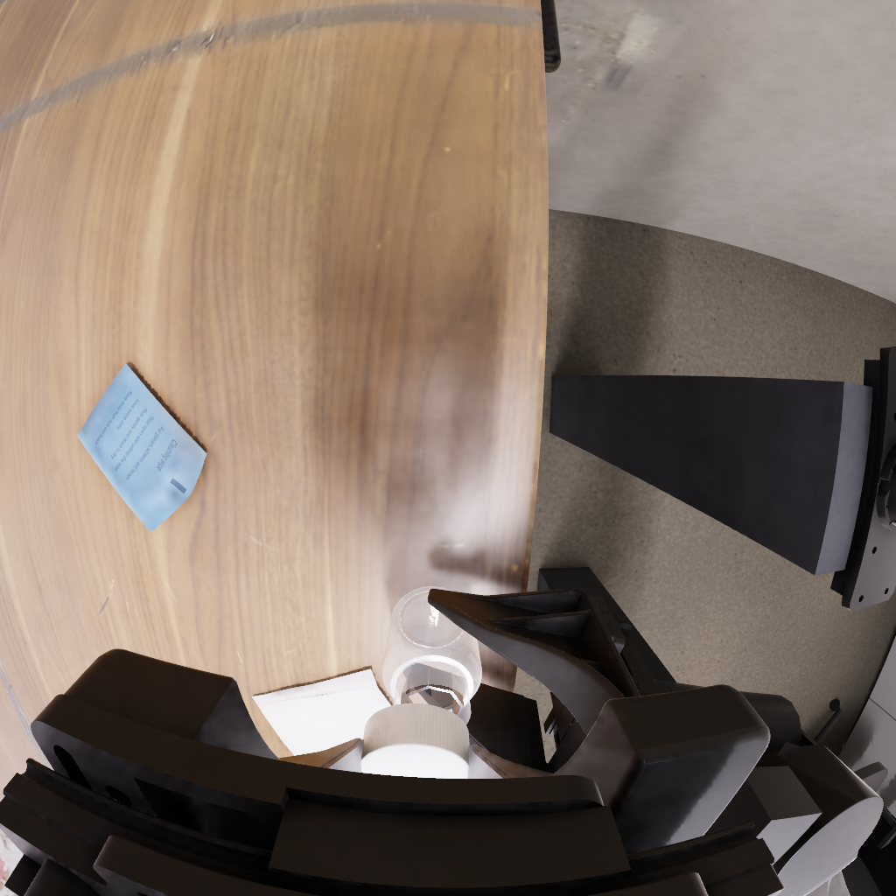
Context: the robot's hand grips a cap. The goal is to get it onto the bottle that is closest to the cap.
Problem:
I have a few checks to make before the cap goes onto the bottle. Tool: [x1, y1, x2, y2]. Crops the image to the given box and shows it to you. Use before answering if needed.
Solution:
[330, 610, 510, 790]
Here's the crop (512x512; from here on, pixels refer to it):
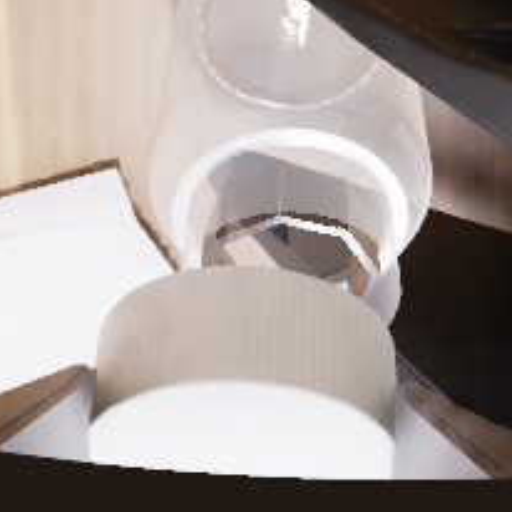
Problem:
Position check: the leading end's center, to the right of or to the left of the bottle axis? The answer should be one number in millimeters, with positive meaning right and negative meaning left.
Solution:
-5.4
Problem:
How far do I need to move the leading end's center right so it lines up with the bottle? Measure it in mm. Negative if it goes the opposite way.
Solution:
5.4
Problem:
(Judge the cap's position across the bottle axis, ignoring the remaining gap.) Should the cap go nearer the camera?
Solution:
No
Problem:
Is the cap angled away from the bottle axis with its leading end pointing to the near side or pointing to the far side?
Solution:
Near side
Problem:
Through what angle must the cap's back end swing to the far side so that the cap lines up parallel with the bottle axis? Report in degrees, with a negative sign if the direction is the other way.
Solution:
-8
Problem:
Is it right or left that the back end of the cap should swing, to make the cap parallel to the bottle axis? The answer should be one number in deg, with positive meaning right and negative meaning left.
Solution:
0
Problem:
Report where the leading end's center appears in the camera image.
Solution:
(246, 355)
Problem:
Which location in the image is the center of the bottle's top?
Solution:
(288, 282)
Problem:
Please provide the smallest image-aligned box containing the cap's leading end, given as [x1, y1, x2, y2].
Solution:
[98, 264, 393, 431]
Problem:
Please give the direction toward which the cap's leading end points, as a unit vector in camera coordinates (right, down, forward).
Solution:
[-0.01, -0.29, 0.96]
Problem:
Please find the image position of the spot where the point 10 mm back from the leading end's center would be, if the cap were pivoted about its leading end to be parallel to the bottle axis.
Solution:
(243, 410)
